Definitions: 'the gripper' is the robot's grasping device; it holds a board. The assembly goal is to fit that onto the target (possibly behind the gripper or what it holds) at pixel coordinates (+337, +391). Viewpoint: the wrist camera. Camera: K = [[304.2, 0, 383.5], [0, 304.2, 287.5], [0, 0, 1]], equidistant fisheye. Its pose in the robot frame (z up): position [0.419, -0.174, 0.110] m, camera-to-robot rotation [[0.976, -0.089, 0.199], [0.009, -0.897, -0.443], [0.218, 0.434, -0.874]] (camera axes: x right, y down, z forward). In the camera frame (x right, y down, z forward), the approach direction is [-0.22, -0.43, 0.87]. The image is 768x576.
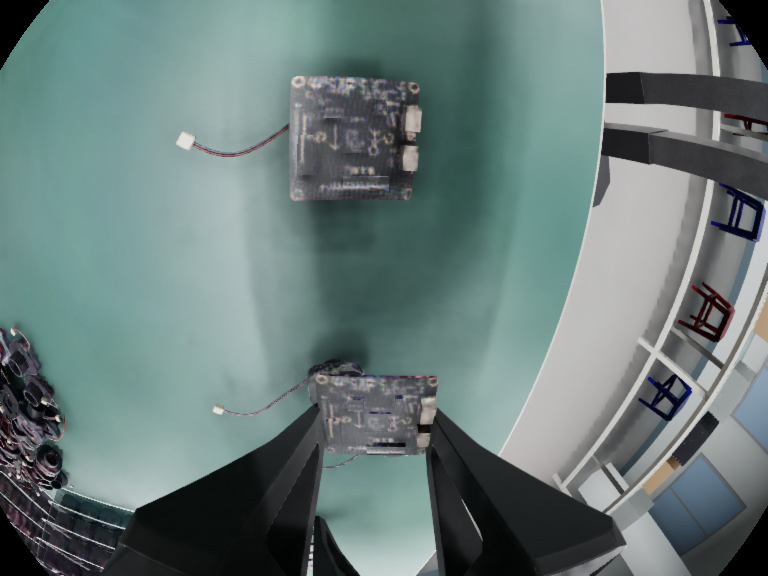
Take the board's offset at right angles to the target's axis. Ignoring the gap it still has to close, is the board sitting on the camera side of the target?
Yes
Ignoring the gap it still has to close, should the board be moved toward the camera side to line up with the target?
No
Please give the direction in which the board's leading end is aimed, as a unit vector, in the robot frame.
[0.20, -0.10, -0.97]
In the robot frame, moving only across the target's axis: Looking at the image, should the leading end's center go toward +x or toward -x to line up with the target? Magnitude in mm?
-x, 11.5 mm
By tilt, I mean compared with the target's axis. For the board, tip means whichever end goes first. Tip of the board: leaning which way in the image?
Right
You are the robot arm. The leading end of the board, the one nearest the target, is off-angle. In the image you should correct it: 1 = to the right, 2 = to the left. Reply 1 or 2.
2
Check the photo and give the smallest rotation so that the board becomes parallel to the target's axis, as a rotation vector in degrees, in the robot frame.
[6, 12, 0]
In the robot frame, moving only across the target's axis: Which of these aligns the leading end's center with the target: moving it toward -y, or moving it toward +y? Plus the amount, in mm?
-y, 13.3 mm
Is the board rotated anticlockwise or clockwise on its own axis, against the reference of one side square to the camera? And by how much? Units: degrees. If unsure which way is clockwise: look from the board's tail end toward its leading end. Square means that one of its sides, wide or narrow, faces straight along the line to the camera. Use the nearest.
Clockwise, 1°
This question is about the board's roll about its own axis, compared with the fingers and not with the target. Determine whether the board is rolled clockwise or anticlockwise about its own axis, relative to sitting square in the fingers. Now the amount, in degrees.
0°
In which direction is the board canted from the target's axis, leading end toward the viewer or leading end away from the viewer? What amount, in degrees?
Away, 7°
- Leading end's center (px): (375, 417)
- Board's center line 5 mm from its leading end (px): (375, 427)
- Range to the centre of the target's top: 13.5 cm
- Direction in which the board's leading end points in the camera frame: [-0.01, -0.35, 0.94]
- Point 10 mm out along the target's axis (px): (339, 408)
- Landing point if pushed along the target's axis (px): (362, 365)
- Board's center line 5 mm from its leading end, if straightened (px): (378, 428)
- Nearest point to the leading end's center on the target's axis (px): (345, 443)
